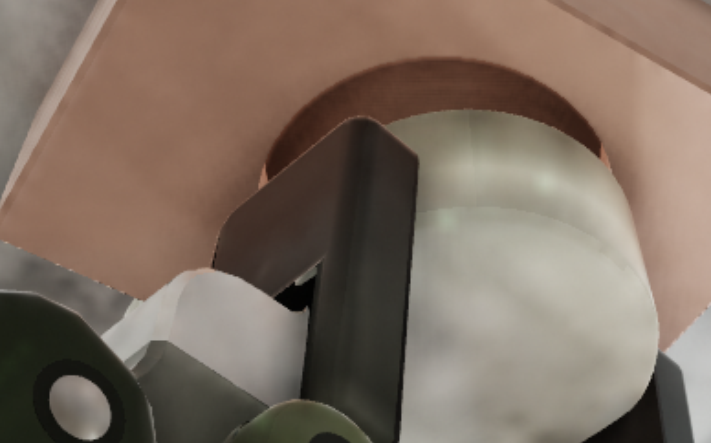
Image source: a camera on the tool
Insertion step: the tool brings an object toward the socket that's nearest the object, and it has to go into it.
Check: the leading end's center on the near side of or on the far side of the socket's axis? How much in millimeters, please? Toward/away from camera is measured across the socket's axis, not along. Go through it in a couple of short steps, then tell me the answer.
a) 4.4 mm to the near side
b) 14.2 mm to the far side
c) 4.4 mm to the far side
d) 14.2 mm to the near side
Leading end at x=460, y=254, socket at x=436, y=211
Gap along the axis ≈ 1.9 mm
Pushed straight in, it lands at x=459, y=243
Its miss has a component of 32.9 px to the far side
Scale that way ≈ 7.56 px/mm
Offset = 32.9 / 7.56 = 4.4 mm
Answer: c

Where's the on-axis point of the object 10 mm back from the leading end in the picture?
x=466, y=318

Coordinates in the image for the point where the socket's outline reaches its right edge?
x=614, y=198

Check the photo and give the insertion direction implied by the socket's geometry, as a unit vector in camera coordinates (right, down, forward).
[-0.04, -0.55, 0.83]

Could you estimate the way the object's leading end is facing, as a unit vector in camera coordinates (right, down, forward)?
[-0.04, -0.57, 0.82]

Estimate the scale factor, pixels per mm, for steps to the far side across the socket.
7.7
